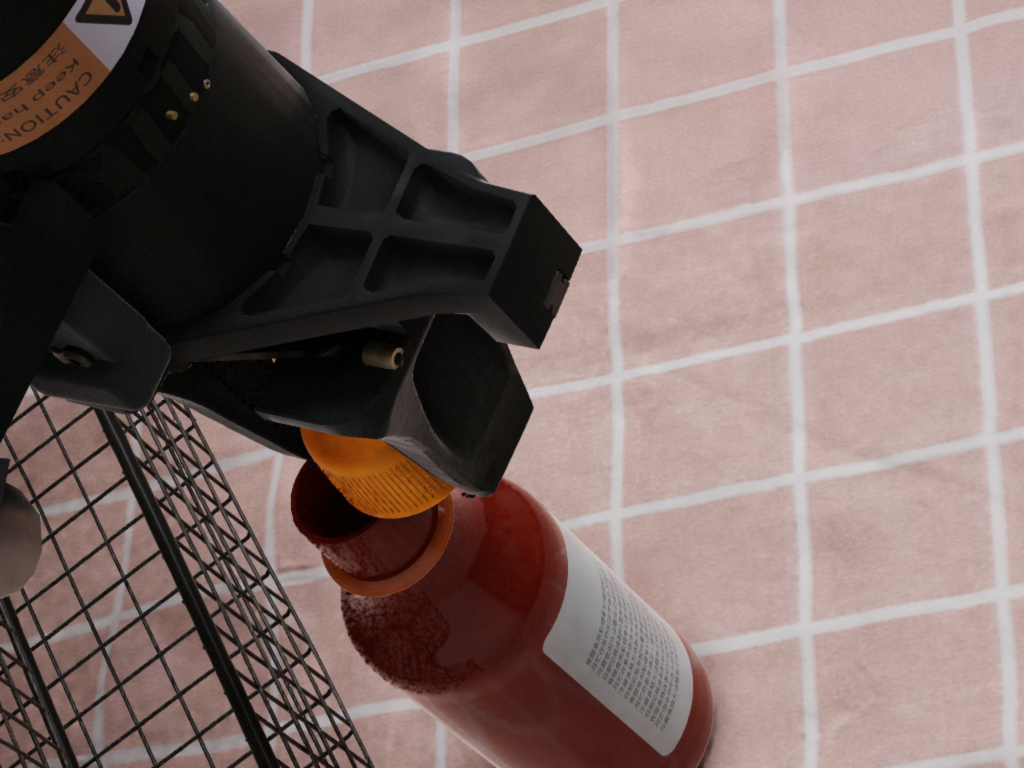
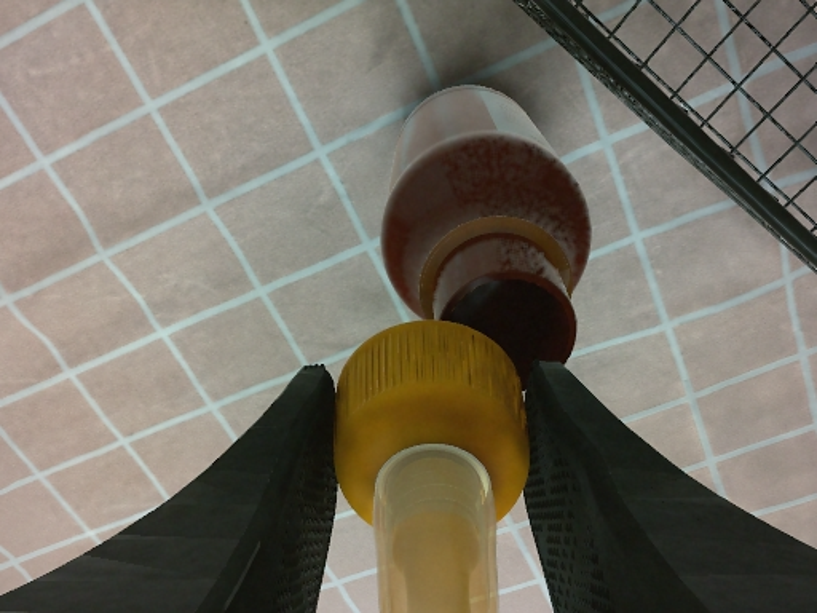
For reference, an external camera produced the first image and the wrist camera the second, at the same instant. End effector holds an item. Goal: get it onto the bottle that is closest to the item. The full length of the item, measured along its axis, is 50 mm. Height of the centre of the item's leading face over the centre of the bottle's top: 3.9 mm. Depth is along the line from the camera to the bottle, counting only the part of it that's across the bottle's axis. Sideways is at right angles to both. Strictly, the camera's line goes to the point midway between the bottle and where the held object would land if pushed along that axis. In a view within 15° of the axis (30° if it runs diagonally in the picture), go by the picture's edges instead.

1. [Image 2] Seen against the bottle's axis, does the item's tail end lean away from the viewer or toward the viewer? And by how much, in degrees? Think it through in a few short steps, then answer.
If it were straight, the item would be seen about 34° from end-on
It's seen about 35° from end-on
Its tail end leans 35 - 34 = 1° away from the viewer, so its leading end points toward the viewer
Answer: away, 1°
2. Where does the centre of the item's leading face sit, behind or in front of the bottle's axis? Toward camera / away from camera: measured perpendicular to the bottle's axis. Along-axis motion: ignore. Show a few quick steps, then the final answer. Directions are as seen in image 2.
Image 2: leading end at (428, 399), bottle at (506, 335)
Image 1: leading end at (409, 445), bottle at (343, 488)
Let g be the gap along the axis, d the offset away from image 2's camera, and s the offset to the right in image 2
s ≈ -14.8 mm
In image 2 it looks 7.9 mm out along the axis: 0.49 g + 0.87 d + 0.11 s = 7.9
In image 1 it looks -15.0 mm across the axis (down is positive): -0.87 d + 0.49 s = -15.0
Solving: g = 3.6 mm, d = 8.9 mm
Answer: behind
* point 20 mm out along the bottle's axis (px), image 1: (294, 445)
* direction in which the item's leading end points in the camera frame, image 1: [0.43, 0.47, 0.77]
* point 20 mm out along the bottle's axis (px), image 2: (522, 400)
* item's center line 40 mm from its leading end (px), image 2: (434, 591)
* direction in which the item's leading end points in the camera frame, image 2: [0.01, -0.46, 0.89]
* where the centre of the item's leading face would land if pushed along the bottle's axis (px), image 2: (428, 387)
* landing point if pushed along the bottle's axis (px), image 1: (418, 453)
